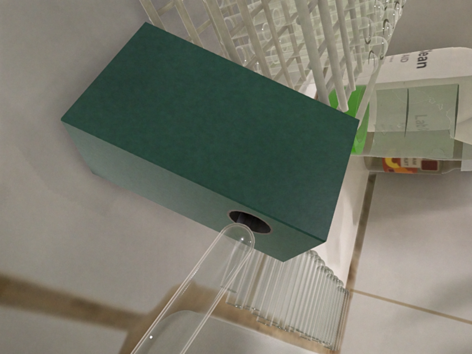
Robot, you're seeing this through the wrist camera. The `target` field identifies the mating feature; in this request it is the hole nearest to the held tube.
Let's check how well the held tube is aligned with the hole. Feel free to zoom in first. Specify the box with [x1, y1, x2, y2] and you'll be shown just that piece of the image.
[100, 124, 330, 354]
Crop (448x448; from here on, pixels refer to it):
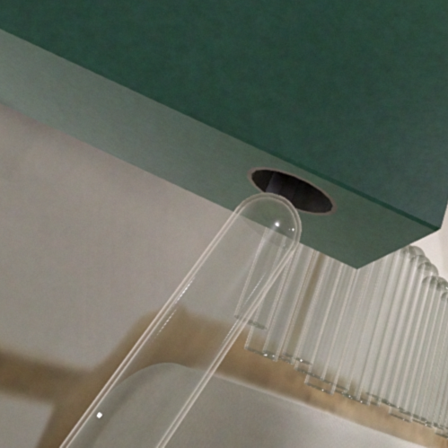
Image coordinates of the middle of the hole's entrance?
(291, 192)
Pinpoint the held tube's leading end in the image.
(285, 200)
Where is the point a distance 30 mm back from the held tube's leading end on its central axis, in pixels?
(169, 365)
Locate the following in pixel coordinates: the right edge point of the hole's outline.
(332, 209)
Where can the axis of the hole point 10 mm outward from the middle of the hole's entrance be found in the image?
(267, 250)
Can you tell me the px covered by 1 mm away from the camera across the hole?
2.1
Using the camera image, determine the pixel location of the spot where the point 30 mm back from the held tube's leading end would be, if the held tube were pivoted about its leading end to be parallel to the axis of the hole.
(207, 389)
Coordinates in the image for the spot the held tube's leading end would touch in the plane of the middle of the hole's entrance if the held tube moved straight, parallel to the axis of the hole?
(286, 197)
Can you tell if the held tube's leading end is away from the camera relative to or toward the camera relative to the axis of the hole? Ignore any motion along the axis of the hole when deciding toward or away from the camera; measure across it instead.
away
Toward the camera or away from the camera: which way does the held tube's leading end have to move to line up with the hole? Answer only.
toward
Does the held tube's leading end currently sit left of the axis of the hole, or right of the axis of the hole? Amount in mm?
0 mm
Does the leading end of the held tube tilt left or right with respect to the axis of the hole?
right
